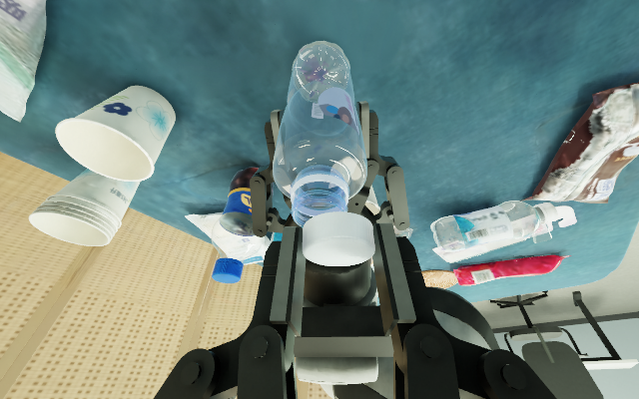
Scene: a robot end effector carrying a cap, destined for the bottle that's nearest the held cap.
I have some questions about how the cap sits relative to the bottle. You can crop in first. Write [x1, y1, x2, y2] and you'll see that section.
[250, 130, 430, 310]
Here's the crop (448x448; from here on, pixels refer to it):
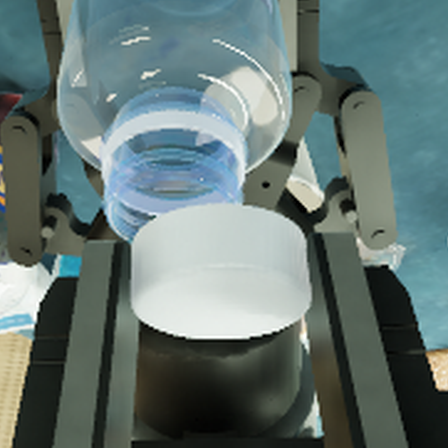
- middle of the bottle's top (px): (172, 217)
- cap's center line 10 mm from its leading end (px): (219, 300)
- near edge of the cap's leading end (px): (220, 202)
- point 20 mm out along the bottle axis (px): (171, 306)
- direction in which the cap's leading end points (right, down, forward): [0.01, -0.82, 0.58]
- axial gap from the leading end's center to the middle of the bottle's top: 12 mm
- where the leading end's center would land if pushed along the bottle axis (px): (215, 197)
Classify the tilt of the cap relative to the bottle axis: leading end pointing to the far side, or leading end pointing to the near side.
near side
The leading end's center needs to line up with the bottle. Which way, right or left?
left
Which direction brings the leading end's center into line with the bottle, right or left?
left
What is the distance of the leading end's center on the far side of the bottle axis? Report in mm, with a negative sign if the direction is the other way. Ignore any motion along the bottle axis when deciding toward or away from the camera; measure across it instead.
-7
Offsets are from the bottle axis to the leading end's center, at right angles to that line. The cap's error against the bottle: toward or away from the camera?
Toward
